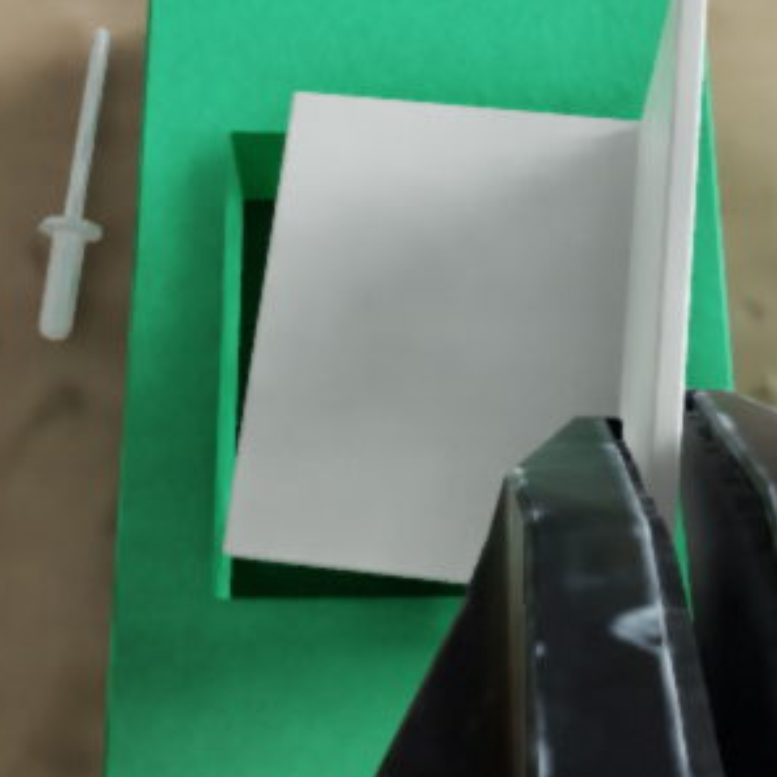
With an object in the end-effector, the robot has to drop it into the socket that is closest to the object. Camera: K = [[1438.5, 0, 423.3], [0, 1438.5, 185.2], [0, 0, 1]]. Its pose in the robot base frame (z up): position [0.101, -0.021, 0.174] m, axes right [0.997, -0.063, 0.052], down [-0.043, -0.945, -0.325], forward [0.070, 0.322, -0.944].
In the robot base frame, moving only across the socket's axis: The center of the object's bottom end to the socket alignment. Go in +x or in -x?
-x

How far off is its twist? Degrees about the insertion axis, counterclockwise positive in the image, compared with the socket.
-7

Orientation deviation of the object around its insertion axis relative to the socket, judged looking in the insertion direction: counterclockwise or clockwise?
clockwise

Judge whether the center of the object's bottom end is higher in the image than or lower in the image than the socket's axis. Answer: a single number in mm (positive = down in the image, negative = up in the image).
-0.7

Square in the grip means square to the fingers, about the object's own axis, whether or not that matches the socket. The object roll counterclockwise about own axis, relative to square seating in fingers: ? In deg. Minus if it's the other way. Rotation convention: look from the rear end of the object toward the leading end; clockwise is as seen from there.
-6

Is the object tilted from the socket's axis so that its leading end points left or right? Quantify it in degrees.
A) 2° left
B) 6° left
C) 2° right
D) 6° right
D

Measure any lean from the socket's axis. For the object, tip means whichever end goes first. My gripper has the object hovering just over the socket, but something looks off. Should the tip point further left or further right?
Further left.

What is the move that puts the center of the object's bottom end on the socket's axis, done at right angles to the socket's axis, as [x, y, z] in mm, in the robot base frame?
[-3.2, -0.5, 0.0]

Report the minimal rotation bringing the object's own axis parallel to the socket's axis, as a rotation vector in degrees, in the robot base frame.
[0, 6, 0]

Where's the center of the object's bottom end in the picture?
(451, 334)

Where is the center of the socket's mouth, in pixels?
(413, 353)

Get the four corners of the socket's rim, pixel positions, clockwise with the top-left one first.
(229, 131), (591, 135), (614, 596), (211, 598)

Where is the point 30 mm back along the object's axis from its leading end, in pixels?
(435, 235)

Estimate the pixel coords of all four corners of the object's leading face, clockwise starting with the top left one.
(295, 98), (660, 130), (628, 603), (224, 556)

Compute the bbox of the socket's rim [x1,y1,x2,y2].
[211, 131, 614, 598]

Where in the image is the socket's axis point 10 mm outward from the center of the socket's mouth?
(418, 327)

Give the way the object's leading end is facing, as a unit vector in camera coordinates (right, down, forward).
[0.05, 0.32, 0.94]

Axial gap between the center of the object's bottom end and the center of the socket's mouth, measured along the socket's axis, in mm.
Unclear when looking along the axis: probably 0 to 13 mm. A look from the side would settle it.

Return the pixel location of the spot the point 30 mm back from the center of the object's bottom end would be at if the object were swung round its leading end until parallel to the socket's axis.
(482, 234)

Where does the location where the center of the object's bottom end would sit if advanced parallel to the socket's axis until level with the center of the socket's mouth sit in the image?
(447, 345)

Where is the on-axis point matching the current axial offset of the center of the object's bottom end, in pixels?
(415, 342)

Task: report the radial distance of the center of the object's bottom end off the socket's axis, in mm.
3.3 mm
